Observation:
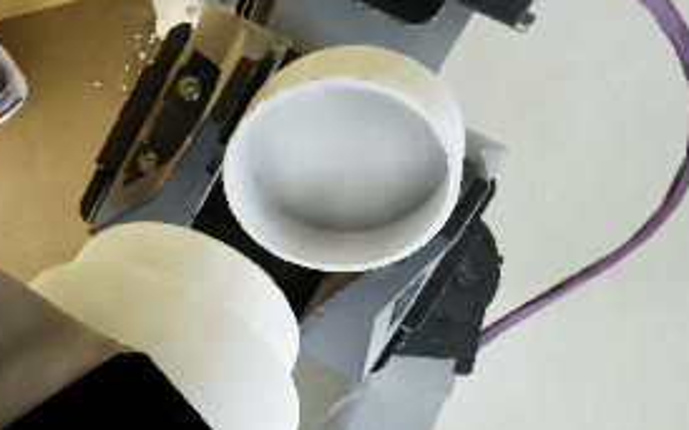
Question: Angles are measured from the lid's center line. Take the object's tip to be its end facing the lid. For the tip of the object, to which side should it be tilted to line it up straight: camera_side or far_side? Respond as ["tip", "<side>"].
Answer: ["tip", "far_side"]
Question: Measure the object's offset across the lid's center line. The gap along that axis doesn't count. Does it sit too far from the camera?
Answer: Yes.
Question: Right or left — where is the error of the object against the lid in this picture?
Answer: Left
